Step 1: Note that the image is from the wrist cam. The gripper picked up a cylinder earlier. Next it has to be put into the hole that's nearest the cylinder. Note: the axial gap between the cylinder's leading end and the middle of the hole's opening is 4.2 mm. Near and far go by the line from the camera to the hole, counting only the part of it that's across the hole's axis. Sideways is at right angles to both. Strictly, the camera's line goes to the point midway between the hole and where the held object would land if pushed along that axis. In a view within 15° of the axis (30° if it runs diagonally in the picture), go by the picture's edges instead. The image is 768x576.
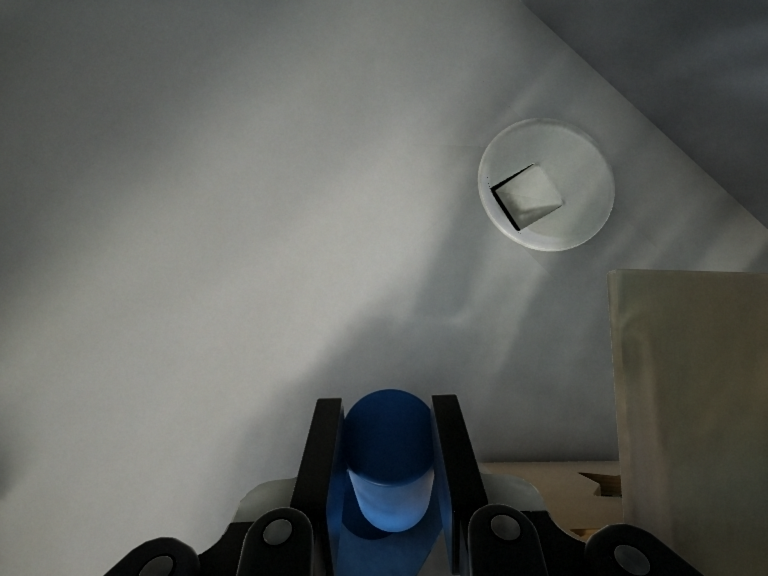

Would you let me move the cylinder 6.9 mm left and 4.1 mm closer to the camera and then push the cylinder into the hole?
No. Tilt the cylinder's rear end 7.5° right and 3.7° farther from the camera, pivoting on its leading end. Then make that move, and slide it straight in.

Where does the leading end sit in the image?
(393, 490)

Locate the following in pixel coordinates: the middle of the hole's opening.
(372, 496)

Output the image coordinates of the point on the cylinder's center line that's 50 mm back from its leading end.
(390, 442)

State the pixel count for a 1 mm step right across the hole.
2.6

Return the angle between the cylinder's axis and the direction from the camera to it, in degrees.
15.0°

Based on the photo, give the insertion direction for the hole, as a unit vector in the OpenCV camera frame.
[-0.11, 0.68, 0.73]

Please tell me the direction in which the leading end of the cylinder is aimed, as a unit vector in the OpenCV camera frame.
[0.04, 0.67, 0.74]

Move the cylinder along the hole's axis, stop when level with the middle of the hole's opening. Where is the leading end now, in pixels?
(392, 494)

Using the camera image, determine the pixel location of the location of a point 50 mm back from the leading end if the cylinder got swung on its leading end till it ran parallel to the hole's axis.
(414, 440)
